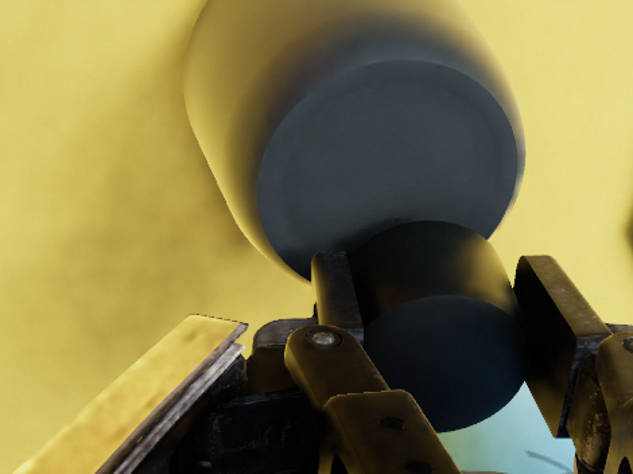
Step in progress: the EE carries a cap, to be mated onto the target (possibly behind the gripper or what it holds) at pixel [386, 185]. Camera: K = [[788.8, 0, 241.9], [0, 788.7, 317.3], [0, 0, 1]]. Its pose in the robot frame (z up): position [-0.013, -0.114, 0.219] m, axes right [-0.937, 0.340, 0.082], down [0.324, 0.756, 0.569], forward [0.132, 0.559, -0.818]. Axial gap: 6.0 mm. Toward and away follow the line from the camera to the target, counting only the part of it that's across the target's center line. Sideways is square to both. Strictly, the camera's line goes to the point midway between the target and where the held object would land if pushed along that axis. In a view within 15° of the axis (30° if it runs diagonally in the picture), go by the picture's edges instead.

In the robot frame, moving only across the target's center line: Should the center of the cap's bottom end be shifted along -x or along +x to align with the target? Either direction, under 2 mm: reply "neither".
neither

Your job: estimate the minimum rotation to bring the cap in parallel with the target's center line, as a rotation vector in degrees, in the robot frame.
[-1, -7, 0]

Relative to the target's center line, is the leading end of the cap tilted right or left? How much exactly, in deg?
7 degrees right

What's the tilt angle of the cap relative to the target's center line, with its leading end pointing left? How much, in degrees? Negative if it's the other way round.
-7

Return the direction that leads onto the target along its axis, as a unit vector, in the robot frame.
[0.00, 0.00, -1.00]

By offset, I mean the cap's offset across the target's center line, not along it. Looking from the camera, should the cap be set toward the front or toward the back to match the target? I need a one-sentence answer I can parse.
It should be set toward the front.

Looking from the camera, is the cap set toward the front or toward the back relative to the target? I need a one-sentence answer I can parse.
It is set toward the back.

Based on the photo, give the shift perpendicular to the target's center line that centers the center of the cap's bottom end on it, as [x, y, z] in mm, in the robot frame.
[0.0, -25.4, 0.0]

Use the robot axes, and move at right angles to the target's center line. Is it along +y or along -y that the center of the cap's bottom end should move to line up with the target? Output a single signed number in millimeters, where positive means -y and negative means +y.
+25.4

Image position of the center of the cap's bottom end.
(419, 292)

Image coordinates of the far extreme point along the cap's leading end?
(449, 350)

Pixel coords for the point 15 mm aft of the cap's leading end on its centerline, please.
(429, 333)

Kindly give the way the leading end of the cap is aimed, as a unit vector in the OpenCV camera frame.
[0.04, -0.60, 0.80]

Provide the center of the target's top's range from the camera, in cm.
17.3 cm

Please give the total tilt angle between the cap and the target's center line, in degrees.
7
